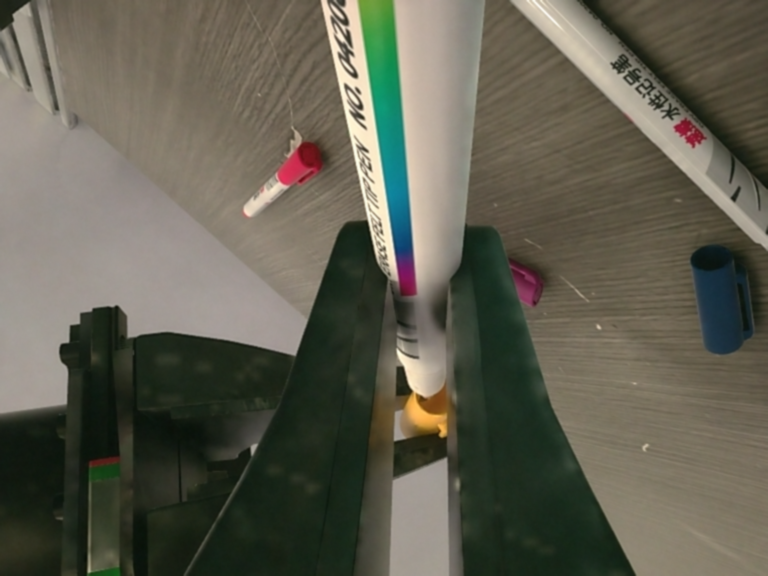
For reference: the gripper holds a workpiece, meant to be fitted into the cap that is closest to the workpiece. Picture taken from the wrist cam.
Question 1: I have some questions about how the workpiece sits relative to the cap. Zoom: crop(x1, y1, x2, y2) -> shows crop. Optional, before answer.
crop(370, 330, 480, 440)
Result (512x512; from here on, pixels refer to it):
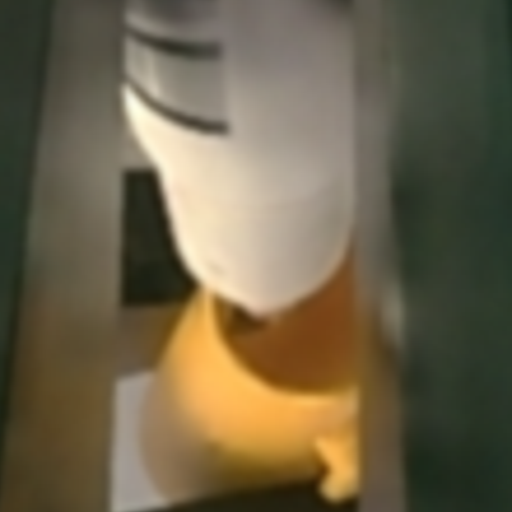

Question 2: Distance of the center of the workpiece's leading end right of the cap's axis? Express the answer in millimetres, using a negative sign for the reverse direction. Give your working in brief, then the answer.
Leading end at (267, 302), cap at (310, 300)
Gap along the axis ≈ 1.2 mm
Pushed straight in, it lands at (265, 307)
Its miss has a component of 45.4 px left
Scale that way ≈ 19.41 px/mm
Offset = 45.4 / 19.41 = 2.3 mm
So: -2.3

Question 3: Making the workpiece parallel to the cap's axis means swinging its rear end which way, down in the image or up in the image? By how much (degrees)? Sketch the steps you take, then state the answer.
Leading end at (267, 302)
30 mm back along its center line: (257, 130)
If it were straight, that would be at (353, 140)
The difference has a component of 10.3 px up in the image
At about 23.92 px/mm, that's 10.3 / 23.92 = 0.4 mm
Its rear end leans asin(0.4 / 30) = 1° that way, so its leading end points down in the image
So: 1 deg down
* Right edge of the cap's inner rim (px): (398, 300)
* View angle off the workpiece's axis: 13 deg
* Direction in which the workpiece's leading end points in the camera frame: [0.08, 0.40, 0.91]
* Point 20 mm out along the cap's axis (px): (368, 201)
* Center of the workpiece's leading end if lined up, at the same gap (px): (313, 294)
